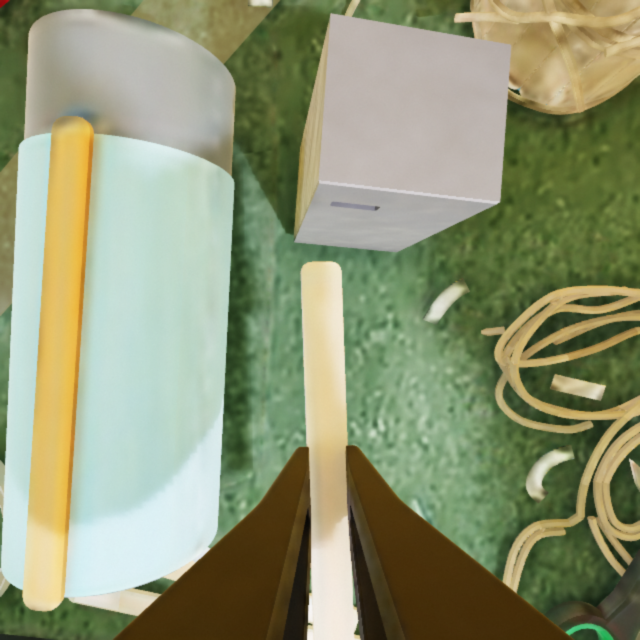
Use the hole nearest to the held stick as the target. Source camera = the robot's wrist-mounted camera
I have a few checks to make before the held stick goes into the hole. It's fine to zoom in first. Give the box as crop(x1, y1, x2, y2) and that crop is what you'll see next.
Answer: crop(180, 170, 420, 410)
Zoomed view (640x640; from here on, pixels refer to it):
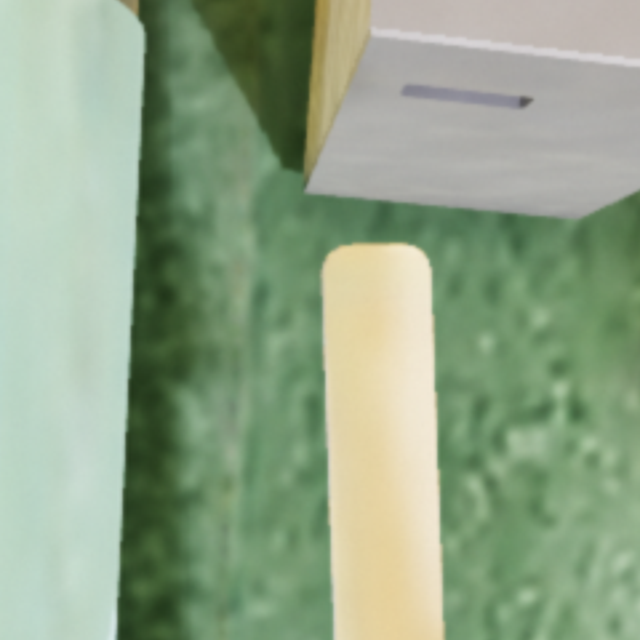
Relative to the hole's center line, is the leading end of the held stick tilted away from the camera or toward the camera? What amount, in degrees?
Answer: 0°
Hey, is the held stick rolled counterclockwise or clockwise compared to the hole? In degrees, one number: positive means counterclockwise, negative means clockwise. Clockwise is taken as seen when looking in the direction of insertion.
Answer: +1
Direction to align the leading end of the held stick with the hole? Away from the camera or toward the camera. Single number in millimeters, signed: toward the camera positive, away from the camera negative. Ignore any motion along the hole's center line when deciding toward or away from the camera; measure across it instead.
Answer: -2.6
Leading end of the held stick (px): (375, 245)
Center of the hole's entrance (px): (466, 96)
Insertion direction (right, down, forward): [0.07, -1.00, 0.00]
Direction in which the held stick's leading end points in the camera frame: [-0.03, -1.00, 0.00]
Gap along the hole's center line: 16.1 mm
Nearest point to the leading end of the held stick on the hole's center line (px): (454, 254)
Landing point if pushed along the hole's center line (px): (386, 84)
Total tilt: 6°
